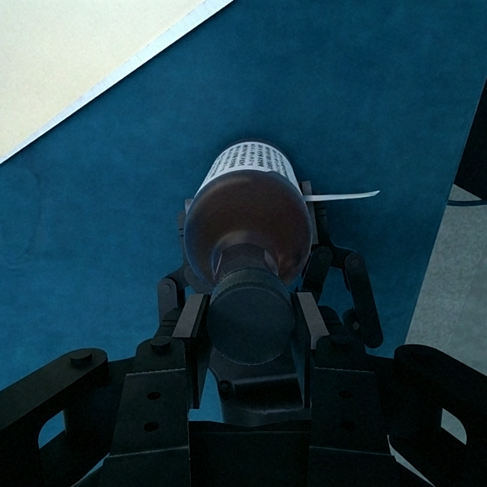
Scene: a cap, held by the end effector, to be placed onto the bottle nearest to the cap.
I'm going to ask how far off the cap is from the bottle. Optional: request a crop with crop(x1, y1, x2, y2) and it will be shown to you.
crop(190, 210, 330, 350)
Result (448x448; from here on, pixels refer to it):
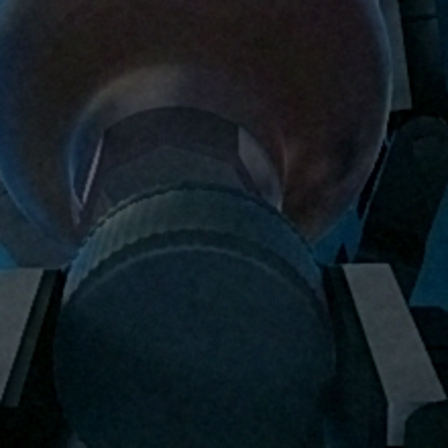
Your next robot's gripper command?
Swing the cap's back end 7.7° to the far side, pivoting on its leading end. Shift the cap 2.8 mm left and 3.0 mm to the near side. Then push it straight on.
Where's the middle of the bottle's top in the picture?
(175, 224)
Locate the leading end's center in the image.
(195, 303)
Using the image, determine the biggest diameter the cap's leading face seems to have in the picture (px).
260
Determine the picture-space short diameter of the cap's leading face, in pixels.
243
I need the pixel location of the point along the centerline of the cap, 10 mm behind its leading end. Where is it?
(194, 336)
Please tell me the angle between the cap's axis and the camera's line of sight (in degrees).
20.9
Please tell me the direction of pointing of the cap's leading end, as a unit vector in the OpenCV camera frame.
[0.02, -0.22, 0.97]
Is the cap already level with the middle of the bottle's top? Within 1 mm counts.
no
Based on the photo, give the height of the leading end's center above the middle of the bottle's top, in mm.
14.6
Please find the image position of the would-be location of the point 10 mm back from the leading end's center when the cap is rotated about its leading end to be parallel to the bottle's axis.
(193, 348)
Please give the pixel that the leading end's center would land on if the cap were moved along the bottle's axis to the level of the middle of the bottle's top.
(196, 247)
